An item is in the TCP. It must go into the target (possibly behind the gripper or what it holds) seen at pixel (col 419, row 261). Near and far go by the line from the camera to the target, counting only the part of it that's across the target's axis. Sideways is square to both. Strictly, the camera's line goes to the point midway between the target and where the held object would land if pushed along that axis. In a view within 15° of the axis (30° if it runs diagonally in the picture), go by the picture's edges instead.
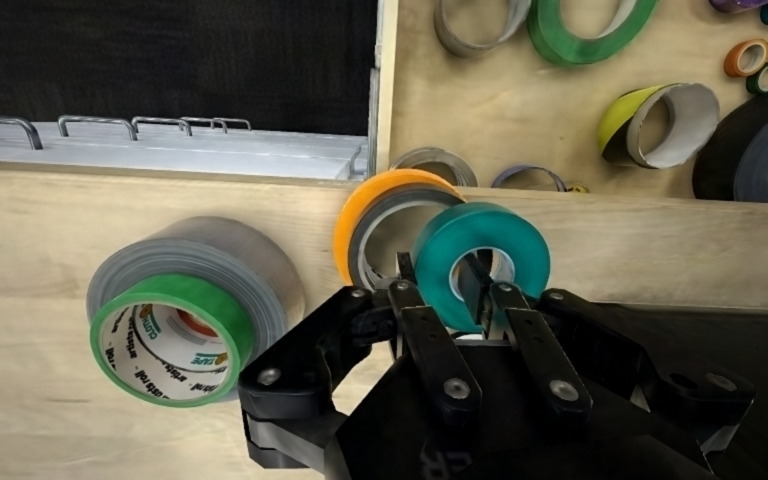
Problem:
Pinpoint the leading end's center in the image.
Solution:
(471, 261)

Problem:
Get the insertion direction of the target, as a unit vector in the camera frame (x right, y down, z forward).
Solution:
[-0.01, -0.36, 0.93]

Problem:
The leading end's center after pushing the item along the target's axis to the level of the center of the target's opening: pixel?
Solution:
(464, 250)

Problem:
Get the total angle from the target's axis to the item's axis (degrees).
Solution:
1°
